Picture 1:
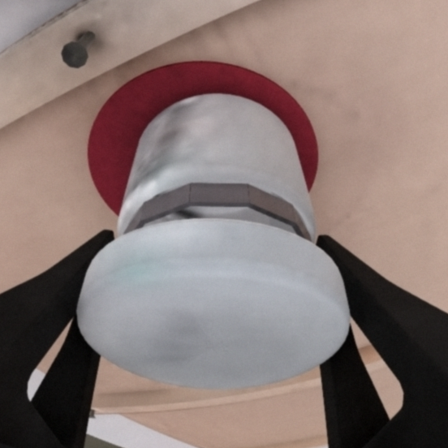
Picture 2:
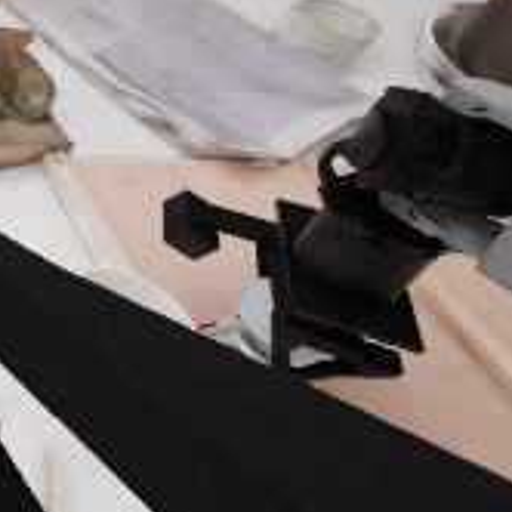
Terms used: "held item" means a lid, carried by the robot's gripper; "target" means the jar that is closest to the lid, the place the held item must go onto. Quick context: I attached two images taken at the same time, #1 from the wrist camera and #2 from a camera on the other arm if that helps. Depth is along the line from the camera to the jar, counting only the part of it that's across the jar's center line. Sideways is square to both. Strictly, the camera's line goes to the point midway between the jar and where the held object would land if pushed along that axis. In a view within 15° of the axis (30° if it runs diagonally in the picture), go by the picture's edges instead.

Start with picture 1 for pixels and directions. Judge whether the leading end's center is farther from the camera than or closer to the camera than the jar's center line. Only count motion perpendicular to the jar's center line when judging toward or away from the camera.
closer

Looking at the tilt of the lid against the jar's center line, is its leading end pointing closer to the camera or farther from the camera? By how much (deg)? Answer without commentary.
0 degrees

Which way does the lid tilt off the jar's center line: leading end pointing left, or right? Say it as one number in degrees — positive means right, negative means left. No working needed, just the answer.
1

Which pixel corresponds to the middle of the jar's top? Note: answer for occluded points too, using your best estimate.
x=217, y=270

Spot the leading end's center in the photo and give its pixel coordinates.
x=213, y=306

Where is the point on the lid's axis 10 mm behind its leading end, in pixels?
x=212, y=343

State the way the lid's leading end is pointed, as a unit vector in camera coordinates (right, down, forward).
[0.01, -0.52, 0.85]

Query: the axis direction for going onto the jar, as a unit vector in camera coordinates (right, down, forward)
[-0.01, -0.52, 0.85]

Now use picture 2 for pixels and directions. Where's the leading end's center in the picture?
x=282, y=321

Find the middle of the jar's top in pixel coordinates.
x=281, y=335

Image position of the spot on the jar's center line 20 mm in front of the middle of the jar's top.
x=297, y=323

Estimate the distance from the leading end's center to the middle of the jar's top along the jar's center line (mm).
17 mm

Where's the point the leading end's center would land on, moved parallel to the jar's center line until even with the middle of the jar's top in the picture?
x=269, y=332

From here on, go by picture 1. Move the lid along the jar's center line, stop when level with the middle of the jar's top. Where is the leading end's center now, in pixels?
x=213, y=251

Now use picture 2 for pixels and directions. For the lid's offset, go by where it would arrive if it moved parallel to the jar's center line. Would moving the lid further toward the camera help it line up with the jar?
No

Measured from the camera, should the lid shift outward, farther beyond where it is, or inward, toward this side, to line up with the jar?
Outward
